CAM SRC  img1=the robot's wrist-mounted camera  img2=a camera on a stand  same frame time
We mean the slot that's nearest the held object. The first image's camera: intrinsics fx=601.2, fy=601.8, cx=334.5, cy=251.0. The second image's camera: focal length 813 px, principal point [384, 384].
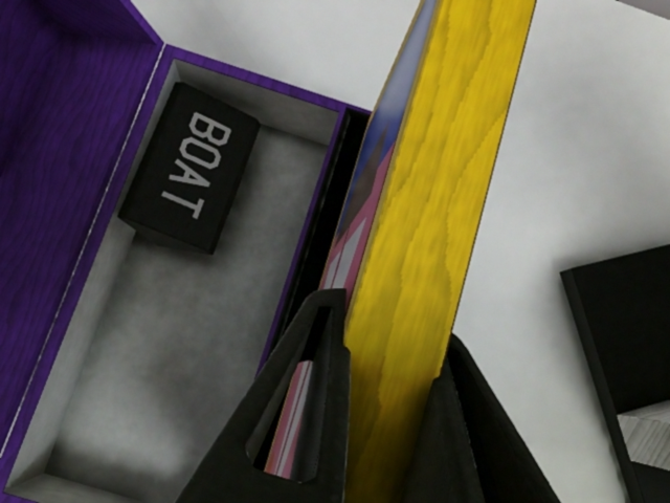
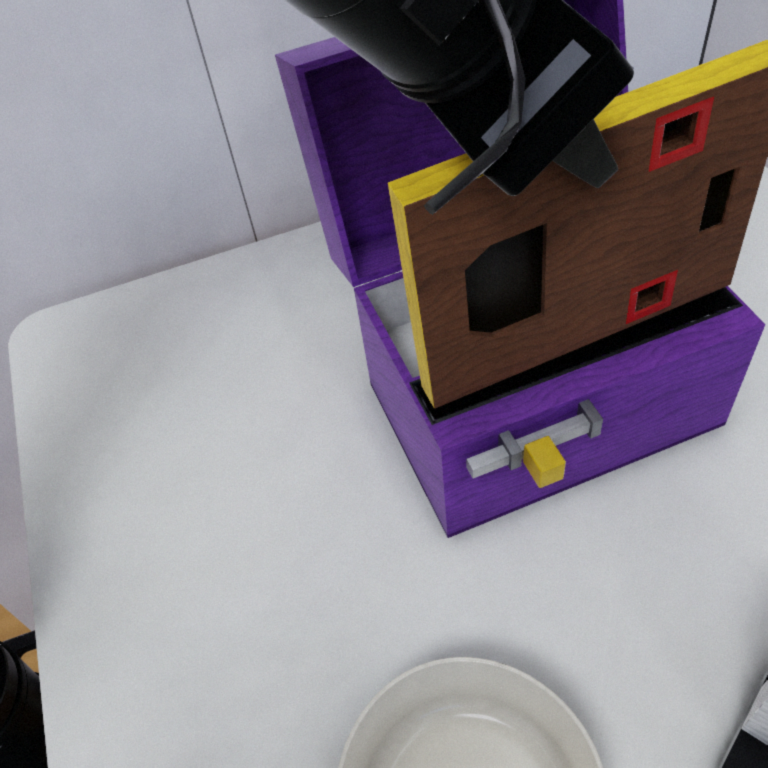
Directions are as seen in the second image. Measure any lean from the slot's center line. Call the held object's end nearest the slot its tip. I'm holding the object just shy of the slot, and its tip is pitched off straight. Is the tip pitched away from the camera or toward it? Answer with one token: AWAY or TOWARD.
AWAY

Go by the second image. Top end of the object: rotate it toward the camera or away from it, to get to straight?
Away

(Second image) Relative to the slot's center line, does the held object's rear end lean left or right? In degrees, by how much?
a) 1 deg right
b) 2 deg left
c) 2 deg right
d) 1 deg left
b

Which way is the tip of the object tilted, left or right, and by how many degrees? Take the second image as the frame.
Right, 2 degrees

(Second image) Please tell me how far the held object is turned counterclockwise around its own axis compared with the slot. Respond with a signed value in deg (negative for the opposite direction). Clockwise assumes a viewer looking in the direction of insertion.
+1

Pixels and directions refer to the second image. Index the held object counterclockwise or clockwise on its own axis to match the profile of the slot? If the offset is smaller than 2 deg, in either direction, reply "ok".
ok

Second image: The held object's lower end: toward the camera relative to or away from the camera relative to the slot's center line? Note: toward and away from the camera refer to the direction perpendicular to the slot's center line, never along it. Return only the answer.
toward

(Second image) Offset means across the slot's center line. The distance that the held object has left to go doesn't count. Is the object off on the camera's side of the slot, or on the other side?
the camera's side
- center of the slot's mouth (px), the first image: [316, 325]
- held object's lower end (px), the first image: [327, 335]
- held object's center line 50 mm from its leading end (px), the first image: [342, 333]
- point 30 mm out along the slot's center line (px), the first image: [323, 319]
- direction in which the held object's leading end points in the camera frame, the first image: [-0.10, 0.14, 0.98]
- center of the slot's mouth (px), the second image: [577, 343]
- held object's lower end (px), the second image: [578, 334]
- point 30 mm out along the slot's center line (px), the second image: [583, 303]
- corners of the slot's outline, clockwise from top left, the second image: [411, 383], [708, 272], [738, 303], [432, 420]
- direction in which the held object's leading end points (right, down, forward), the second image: [0.14, 0.60, 0.79]
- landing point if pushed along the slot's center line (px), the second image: [576, 350]
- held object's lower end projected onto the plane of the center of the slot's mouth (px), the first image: [324, 336]
